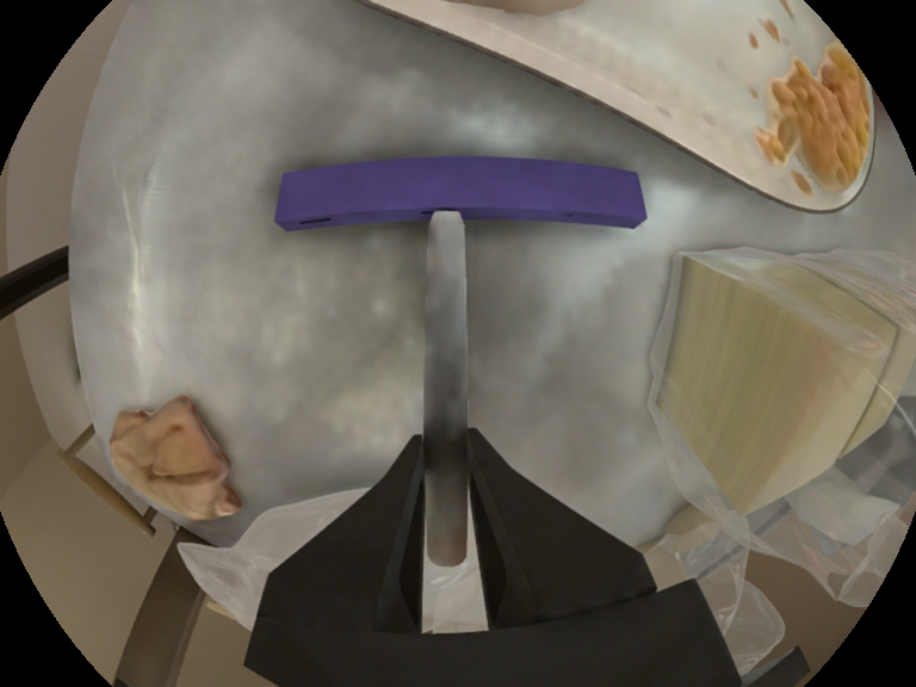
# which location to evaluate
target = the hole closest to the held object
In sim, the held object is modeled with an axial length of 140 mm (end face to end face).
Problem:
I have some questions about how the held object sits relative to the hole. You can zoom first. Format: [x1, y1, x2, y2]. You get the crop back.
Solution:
[350, 160, 520, 330]
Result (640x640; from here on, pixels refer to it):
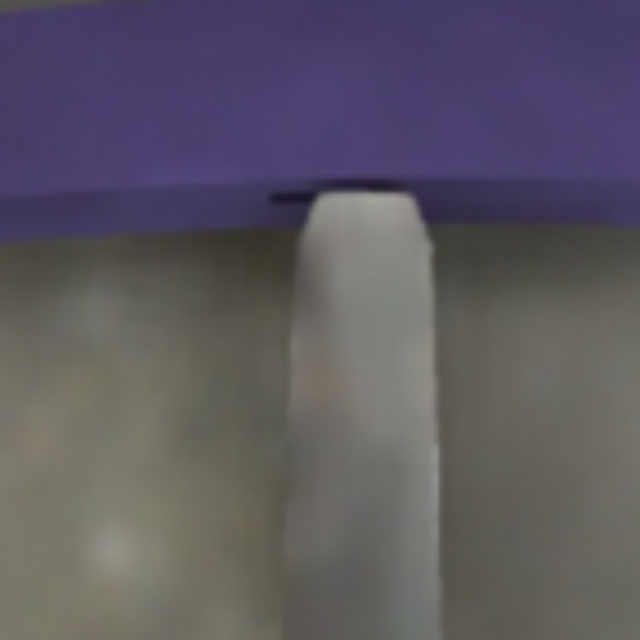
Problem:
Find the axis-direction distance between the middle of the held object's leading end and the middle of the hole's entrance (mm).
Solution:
1.4 mm
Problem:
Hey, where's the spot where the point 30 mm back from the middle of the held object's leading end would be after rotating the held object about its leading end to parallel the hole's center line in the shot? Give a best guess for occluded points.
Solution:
(367, 550)
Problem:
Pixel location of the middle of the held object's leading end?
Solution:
(364, 194)
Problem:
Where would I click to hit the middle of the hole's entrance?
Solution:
(340, 196)
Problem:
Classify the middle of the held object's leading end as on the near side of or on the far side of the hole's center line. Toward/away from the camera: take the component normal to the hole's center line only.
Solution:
Near side
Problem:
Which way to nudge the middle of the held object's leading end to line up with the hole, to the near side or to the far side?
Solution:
Far side
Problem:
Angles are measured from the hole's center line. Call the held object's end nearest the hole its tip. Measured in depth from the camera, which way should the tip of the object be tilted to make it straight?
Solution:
Away from the camera
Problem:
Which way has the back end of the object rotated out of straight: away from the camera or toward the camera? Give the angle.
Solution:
Away from the camera, 15°
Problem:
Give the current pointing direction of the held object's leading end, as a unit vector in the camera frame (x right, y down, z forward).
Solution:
[0.01, -0.98, -0.19]
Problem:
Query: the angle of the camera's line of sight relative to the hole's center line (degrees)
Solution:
64°
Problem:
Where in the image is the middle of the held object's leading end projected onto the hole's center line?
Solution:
(339, 210)
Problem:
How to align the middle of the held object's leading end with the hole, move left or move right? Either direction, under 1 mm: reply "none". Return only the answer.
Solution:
Left
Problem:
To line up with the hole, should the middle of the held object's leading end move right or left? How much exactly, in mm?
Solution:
Left, 2.1 mm
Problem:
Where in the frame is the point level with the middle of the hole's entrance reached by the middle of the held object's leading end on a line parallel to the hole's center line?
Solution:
(364, 179)
